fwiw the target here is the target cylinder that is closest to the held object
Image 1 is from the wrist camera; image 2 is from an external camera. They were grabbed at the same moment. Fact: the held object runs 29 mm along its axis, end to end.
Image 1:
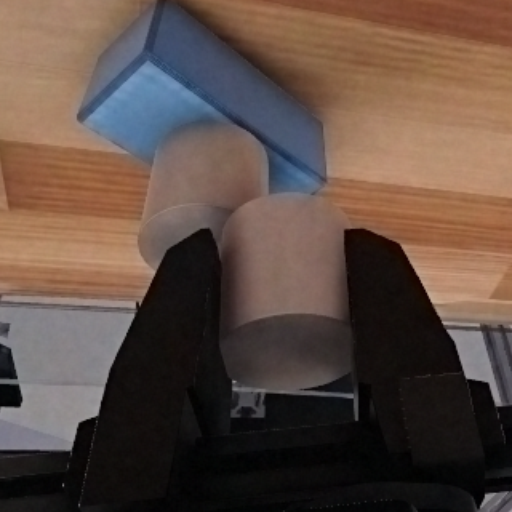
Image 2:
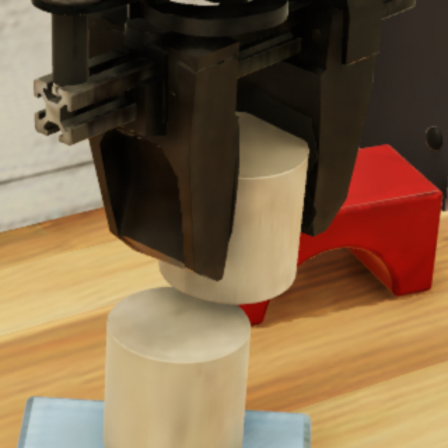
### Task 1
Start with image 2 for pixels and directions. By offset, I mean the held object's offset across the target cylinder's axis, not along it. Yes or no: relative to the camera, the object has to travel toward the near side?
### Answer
Yes
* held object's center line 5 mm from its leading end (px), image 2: [228, 248]
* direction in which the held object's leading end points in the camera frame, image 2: [-0.09, 0.85, 0.52]
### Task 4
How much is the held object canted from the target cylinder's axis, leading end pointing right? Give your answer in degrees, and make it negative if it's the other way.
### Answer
-1.0
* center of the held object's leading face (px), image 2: [227, 269]
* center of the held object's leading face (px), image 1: [288, 235]
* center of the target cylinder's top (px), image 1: [203, 248]
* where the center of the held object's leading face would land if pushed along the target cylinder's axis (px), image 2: [226, 279]
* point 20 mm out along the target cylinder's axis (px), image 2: [183, 234]
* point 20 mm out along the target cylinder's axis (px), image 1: [195, 324]
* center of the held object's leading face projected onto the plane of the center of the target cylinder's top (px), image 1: [287, 227]
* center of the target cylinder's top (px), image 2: [179, 321]
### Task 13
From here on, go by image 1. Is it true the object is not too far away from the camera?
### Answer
Yes
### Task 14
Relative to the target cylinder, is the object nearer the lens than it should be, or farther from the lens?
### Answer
Nearer
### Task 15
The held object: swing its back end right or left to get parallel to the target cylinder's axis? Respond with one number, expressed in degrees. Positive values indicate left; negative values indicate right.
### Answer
0.3
